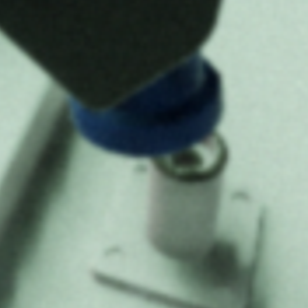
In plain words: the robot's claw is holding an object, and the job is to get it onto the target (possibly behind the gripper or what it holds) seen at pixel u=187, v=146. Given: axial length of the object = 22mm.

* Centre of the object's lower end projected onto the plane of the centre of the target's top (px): [143, 178]
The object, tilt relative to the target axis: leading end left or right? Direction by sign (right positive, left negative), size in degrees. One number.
8
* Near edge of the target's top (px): [186, 179]
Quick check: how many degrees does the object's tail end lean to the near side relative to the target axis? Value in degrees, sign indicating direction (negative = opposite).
-11
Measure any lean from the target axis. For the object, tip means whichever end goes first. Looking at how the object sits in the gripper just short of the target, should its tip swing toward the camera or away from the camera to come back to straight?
Its tip should swing 11° away from the camera.
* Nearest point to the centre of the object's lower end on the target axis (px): [194, 79]
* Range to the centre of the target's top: 8.4 cm
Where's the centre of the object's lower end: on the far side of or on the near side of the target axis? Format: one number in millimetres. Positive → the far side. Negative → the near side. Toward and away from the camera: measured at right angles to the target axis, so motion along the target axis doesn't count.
-4.9
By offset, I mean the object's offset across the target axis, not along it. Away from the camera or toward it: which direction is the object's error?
Toward the camera.
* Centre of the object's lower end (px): [146, 110]
